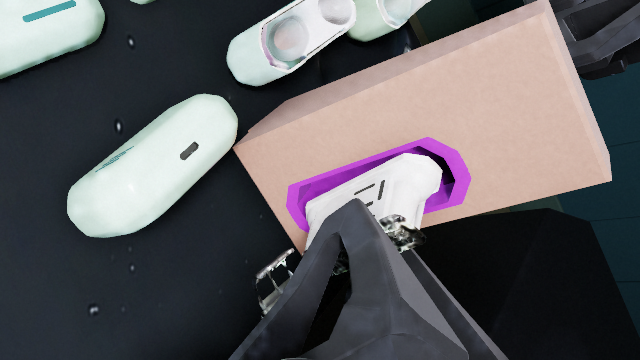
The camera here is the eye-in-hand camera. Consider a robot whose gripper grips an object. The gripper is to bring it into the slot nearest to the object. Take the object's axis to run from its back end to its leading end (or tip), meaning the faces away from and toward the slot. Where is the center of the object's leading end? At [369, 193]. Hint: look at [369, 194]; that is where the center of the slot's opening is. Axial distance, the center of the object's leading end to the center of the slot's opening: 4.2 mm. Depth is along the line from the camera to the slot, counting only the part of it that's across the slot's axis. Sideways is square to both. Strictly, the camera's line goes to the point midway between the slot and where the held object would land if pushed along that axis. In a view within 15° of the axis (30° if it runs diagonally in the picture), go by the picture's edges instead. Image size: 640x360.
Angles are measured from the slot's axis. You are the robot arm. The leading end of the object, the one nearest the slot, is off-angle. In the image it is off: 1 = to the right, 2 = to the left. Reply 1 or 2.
2
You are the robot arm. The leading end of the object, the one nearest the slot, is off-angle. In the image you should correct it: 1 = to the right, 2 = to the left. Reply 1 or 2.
1
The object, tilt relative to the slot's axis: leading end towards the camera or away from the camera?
Towards
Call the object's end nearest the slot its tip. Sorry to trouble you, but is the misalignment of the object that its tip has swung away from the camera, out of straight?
No
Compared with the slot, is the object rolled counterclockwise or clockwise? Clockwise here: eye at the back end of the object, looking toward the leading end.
Counterclockwise
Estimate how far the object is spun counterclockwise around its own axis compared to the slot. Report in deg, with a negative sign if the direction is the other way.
10
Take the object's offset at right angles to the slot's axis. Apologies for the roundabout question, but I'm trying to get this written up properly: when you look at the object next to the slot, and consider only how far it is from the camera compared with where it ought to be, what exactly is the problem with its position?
It's too close to the camera
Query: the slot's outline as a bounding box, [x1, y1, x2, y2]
[297, 147, 453, 233]
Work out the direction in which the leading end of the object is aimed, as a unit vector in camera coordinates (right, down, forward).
[0.23, -0.73, 0.65]
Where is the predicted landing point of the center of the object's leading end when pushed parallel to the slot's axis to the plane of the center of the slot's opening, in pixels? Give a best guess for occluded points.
[372, 187]
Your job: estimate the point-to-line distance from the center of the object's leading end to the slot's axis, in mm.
3.2
